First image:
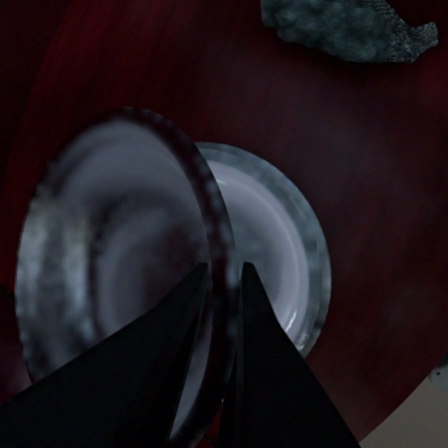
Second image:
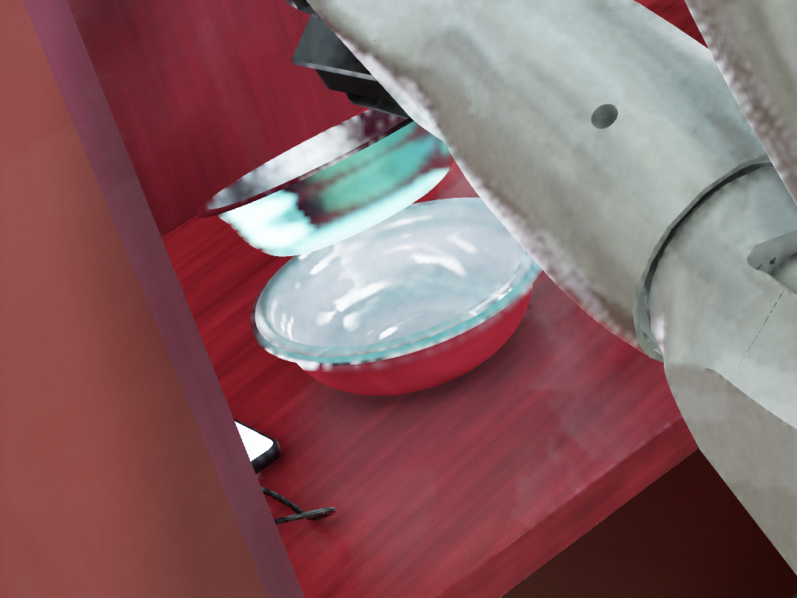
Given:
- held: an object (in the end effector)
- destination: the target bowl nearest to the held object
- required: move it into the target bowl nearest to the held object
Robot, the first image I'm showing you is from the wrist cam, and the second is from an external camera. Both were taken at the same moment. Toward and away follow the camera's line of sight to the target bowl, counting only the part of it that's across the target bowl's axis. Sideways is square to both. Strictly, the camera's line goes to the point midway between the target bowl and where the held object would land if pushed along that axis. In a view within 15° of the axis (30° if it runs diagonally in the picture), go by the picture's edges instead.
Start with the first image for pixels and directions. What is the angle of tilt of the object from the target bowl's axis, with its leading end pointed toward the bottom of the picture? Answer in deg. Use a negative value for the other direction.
15
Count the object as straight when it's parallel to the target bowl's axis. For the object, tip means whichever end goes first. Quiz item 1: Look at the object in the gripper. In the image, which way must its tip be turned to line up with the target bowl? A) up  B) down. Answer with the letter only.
A
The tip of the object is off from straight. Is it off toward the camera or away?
toward
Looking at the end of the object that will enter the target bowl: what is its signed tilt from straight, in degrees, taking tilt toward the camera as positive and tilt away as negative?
10°
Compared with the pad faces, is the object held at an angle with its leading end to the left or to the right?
right
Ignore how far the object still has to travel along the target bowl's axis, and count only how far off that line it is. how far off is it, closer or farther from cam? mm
farther, 7 mm
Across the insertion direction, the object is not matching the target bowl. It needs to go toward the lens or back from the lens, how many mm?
Toward the lens, 7 mm.
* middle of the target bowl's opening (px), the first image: x=184, y=281
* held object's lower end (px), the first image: x=143, y=291
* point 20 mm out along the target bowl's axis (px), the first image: x=170, y=288
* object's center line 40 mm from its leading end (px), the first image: x=82, y=292
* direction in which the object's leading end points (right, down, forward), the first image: [0.66, 0.03, 0.75]
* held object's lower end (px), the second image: x=365, y=216
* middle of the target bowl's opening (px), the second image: x=395, y=271
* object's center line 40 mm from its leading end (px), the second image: x=335, y=156
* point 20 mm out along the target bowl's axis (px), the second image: x=385, y=242
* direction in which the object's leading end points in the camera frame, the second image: [0.44, 0.87, 0.19]
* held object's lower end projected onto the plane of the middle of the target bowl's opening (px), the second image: x=384, y=270
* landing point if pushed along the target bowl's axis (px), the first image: x=173, y=279
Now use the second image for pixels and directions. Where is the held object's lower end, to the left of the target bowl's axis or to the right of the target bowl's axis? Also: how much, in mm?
left, 6 mm
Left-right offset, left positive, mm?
6 mm
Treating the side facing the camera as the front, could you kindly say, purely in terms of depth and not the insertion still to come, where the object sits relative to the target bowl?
Behind it
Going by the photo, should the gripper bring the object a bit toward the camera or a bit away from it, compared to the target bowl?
A bit toward the camera, 5 mm.
